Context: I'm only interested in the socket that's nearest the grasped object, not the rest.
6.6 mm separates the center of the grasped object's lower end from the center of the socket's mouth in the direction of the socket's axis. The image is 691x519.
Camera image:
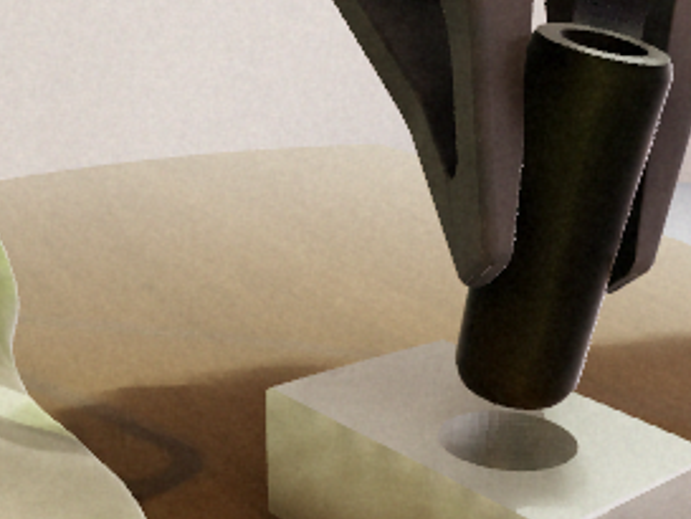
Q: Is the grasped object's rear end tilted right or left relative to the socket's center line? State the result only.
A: right
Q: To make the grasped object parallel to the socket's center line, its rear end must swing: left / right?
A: left
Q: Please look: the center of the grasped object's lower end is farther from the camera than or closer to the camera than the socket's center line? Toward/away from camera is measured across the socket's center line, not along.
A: farther
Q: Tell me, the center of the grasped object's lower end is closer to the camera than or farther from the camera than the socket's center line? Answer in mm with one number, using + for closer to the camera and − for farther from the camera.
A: -9.7
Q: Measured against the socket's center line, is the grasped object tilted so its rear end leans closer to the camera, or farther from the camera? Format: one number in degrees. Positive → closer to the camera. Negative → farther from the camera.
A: 12
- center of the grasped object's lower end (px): (514, 375)
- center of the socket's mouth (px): (508, 439)
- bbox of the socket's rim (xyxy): [437, 410, 578, 471]
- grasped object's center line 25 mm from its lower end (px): (550, 234)
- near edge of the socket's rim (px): (504, 470)
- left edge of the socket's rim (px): (437, 431)
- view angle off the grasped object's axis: 58 degrees
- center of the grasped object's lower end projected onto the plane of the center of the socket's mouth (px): (510, 414)
